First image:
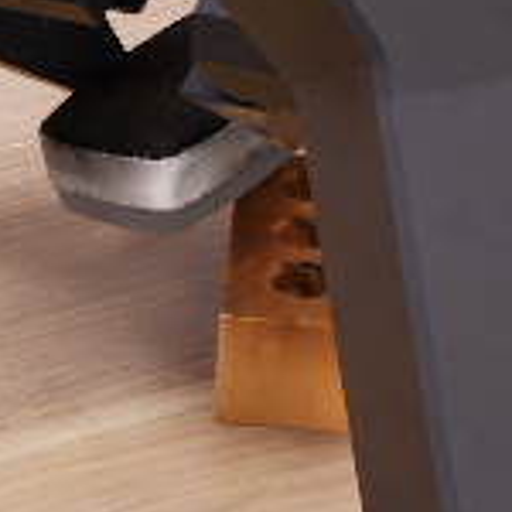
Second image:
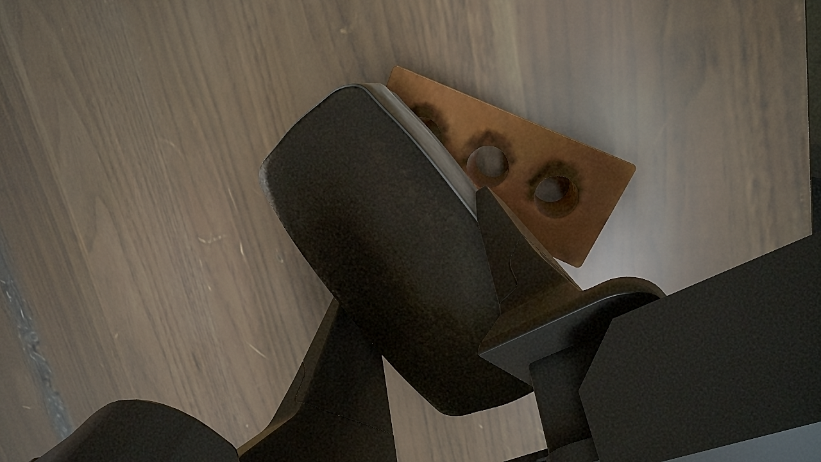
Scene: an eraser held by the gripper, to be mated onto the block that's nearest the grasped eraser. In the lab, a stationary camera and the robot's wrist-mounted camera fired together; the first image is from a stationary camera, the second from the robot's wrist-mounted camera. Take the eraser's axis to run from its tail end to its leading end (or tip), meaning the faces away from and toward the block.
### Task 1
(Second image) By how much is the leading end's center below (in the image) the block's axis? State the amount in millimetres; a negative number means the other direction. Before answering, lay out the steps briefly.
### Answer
Leading end at (429, 238), block at (487, 167)
Gap along the axis ≈ 23.0 mm
Pushed straight on, it lands at (440, 224)
Its miss has a component of 59.5 px toward the bottom of the picture
Scale that way ≈ 2.43 px/mm
Offset = 59.5 / 2.43 = 24.5 mm
Answer: 24.5
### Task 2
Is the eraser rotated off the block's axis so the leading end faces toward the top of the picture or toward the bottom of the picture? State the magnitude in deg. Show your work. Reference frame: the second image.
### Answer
Leading end at (429, 238)
20 mm back along its center line: (411, 260)
If it were straight, that would be at (417, 253)
The difference has a component of 8.2 px toward the bottom of the picture
At about 2.9 px/mm, that's 8.2 / 2.9 = 2.8 mm
Its tail end leans asin(2.8 / 20) = 8° that way, so its leading end points toward the top of the picture
Answer: 8 degrees up
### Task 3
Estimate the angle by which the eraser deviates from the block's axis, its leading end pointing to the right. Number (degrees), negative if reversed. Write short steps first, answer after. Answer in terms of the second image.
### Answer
Leading end at (429, 238)
20 mm back along its center line: (411, 260)
If it were straight, that would be at (417, 253)
The difference has a component of 5.5 px to the left
At about 2.96 px/mm, that's 5.5 / 2.96 = 1.9 mm
Its tail end leans asin(1.9 / 20) = 5° that way, so its leading end points to the right
Answer: 5
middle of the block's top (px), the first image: (302, 233)
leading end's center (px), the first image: (212, 148)
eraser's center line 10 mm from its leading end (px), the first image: (209, 119)
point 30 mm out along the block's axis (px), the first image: (309, 148)
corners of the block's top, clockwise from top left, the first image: (238, 148), (377, 159), (372, 327), (218, 315)
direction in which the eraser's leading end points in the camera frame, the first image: [0.11, 0.87, 0.48]
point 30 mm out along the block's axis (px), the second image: (480, 175)
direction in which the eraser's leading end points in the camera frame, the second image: [0.32, -0.36, 0.88]
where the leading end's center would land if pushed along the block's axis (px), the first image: (208, 212)
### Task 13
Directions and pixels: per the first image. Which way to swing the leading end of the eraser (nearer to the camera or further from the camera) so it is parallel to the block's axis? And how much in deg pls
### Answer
2 degrees further
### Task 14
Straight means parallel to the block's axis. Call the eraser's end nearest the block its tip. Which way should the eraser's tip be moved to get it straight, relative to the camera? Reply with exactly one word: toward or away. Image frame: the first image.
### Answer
away
